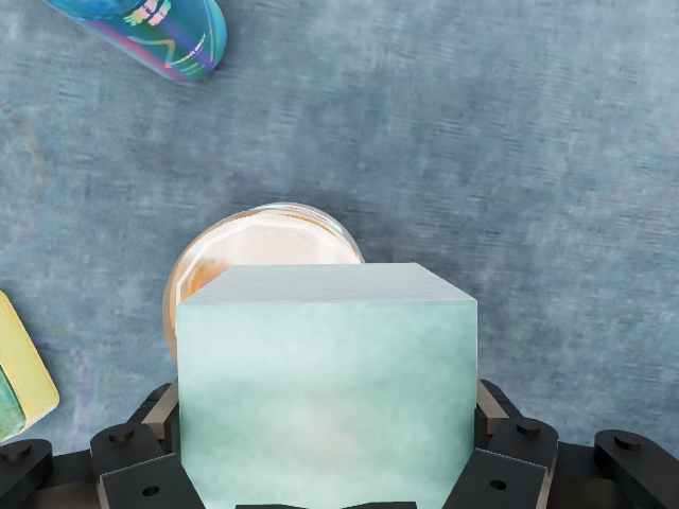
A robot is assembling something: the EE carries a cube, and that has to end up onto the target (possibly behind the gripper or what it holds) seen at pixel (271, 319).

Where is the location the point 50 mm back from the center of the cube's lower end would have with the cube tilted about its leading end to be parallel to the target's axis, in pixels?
(324, 423)
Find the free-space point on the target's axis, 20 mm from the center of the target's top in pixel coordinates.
(264, 337)
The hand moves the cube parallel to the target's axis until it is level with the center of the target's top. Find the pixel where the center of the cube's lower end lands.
(325, 352)
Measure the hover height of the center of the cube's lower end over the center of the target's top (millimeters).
3.5 mm
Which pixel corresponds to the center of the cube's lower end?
(325, 355)
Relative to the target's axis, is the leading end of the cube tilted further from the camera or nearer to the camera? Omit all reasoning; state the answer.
Further
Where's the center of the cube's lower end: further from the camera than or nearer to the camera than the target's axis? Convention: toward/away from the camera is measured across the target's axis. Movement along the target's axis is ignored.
Further
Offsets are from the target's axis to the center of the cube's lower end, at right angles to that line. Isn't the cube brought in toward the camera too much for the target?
No
